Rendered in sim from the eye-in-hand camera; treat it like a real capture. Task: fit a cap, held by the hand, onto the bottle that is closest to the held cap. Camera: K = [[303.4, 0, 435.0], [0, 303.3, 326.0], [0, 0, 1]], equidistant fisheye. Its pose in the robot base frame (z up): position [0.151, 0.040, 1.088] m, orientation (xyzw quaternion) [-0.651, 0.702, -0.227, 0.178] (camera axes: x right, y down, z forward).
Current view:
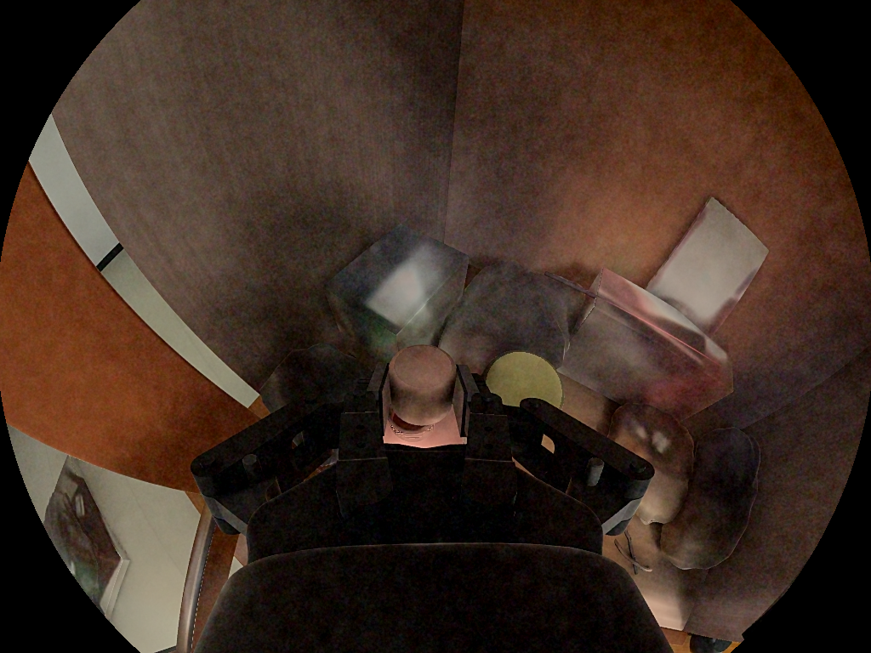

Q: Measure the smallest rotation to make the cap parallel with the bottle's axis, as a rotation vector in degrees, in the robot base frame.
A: [-2, -17, 0]
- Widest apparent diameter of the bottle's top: 53 px
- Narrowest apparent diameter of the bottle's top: 49 px
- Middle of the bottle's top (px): (411, 407)
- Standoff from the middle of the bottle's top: 0.0064 m
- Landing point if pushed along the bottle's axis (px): (421, 403)
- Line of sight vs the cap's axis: 36 deg

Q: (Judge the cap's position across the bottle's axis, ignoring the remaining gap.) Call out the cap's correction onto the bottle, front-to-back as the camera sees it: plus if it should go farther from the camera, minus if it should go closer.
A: -2.6 mm

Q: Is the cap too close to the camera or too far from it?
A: Too far

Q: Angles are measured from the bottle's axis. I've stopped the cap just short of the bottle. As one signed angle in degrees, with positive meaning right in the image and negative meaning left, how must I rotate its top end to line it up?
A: -2°

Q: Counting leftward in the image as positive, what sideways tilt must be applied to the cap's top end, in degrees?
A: 2°
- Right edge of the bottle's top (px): (438, 406)

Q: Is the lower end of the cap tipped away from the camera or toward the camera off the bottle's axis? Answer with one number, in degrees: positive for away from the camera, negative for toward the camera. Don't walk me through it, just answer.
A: -17

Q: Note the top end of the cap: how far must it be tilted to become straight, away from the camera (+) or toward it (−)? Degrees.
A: -17°
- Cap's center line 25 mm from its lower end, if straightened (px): (421, 381)

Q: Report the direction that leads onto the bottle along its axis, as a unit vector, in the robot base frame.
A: [0.00, 0.00, -1.00]
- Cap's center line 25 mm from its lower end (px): (422, 369)

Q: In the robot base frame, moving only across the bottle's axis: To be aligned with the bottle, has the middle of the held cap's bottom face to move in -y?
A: No
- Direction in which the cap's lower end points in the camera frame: [-0.06, 0.77, 0.64]
